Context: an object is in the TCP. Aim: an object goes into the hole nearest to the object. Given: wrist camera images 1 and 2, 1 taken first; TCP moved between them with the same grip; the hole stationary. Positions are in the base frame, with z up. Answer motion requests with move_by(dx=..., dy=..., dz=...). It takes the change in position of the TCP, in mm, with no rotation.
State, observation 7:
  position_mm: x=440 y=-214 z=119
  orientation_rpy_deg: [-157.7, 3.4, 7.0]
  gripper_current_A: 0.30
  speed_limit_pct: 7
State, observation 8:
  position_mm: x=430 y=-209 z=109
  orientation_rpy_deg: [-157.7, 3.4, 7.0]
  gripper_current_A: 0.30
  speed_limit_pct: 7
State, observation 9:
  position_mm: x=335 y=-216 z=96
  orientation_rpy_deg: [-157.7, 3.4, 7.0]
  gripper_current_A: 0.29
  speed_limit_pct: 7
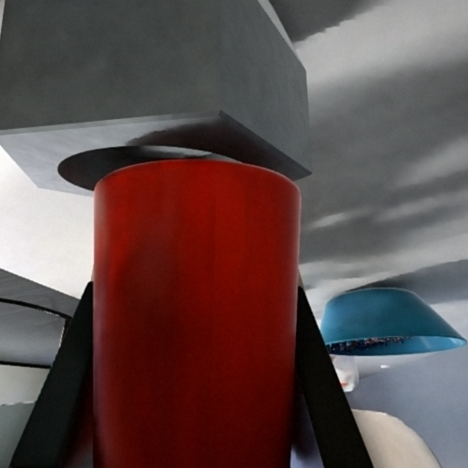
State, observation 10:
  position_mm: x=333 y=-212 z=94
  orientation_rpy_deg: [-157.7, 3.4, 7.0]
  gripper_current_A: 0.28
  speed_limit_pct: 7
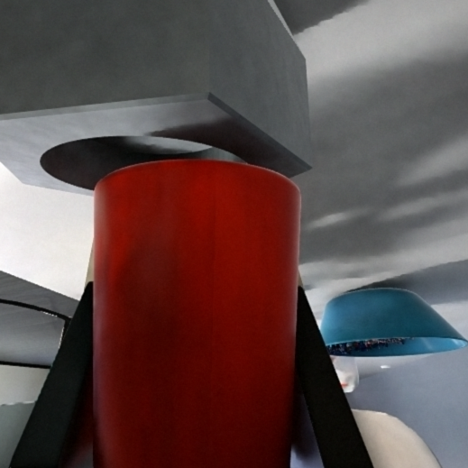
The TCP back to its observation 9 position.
move_by(dx=2, dy=-4, dz=2)
